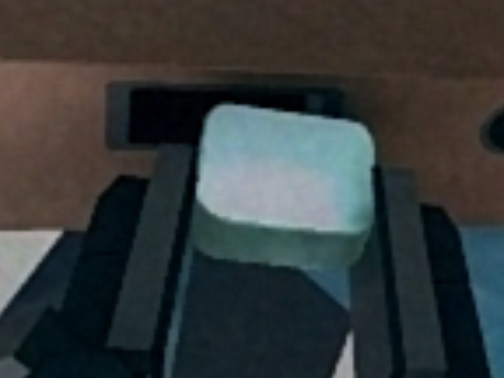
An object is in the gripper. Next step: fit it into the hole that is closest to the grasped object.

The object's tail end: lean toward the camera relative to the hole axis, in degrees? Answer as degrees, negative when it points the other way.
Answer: +5

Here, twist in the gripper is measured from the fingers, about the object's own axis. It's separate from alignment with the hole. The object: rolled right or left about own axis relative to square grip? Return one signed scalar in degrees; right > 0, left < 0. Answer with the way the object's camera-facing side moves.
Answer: +2

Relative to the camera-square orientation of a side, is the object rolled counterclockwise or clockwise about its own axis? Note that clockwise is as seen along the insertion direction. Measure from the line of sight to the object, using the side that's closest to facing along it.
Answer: clockwise

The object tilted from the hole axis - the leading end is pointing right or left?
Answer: right

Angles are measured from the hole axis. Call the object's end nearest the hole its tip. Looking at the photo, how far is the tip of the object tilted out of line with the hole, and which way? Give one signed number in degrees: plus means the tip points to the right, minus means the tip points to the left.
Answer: 7°
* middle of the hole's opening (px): (225, 119)
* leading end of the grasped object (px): (287, 133)
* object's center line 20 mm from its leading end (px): (280, 235)
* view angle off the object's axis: 47 deg
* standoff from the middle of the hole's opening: 3.5 mm
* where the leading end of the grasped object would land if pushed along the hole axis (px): (285, 116)
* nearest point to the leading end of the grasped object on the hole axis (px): (226, 136)
